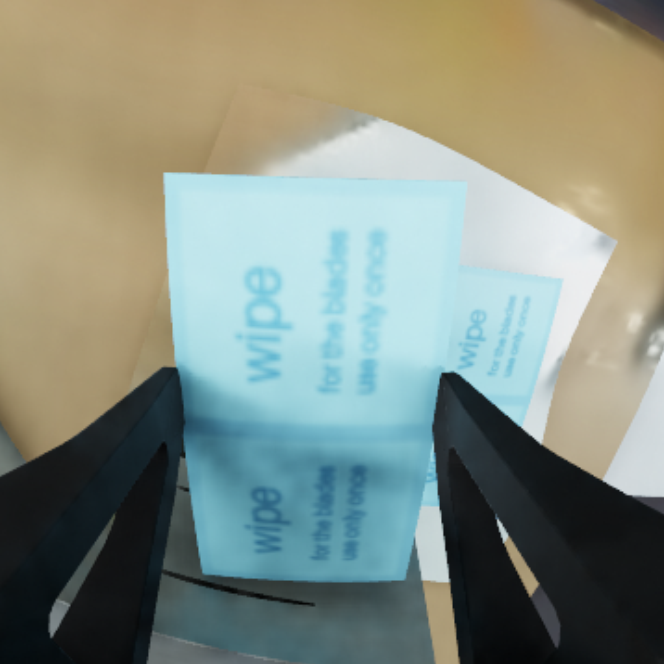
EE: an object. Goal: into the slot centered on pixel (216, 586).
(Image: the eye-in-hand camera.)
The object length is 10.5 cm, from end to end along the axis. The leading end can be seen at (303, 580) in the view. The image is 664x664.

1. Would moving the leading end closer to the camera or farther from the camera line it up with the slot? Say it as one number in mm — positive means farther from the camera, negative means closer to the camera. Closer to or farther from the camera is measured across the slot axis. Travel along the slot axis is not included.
-8.4

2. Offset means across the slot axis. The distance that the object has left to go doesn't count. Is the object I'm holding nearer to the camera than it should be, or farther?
It's farther than it should be.

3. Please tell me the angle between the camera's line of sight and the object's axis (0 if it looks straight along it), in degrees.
35.4

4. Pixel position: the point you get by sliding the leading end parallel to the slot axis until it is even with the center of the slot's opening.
(295, 594)

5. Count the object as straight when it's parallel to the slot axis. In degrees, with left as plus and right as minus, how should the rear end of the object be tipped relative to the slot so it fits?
-15.5°

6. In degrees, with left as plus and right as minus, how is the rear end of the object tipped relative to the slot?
+15.5°

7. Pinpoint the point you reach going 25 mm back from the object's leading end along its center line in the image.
(305, 520)

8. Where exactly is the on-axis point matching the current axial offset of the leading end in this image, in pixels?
(222, 572)

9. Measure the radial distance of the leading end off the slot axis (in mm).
20.8
